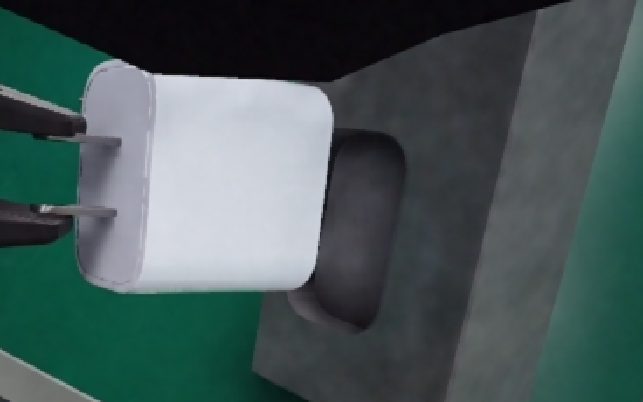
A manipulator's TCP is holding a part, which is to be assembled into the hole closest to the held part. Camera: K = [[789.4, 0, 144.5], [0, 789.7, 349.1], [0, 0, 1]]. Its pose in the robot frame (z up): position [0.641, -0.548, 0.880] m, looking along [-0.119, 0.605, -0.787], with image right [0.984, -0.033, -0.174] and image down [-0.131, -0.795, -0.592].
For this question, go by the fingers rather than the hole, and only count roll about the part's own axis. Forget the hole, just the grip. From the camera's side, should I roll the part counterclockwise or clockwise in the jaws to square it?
clockwise
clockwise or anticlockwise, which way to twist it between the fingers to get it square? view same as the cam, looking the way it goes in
clockwise
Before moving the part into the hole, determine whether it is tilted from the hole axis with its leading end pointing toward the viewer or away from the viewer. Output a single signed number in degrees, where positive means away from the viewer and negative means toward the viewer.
0.9
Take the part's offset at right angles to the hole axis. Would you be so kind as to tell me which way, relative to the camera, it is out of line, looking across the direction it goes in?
Toward the camera
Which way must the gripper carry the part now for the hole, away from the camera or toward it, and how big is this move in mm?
Away from the camera, 7.0 mm.
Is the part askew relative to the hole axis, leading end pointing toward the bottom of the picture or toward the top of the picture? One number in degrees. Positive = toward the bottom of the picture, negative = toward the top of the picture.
0.3
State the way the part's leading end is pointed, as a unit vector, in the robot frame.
[0.77, 0.34, -0.54]
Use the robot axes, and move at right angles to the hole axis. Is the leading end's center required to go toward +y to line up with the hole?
No
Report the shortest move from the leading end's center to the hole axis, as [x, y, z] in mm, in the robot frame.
[-5.8, -1.2, -9.4]
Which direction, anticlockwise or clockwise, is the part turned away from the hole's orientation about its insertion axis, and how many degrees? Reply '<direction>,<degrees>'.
anticlockwise,4.7
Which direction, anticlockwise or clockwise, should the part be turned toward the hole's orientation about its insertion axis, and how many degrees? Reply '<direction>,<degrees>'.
clockwise,4.7
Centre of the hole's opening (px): (340,231)
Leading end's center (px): (281,189)
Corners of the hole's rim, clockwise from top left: (311,124), (414,135), (371,345), (280,308)
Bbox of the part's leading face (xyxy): [237, 86, 334, 290]
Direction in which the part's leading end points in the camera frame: [0.84, -0.06, 0.54]
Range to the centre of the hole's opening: 19.8 cm
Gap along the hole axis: 25.7 mm
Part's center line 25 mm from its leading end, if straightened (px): (186,183)
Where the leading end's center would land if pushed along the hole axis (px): (365,194)
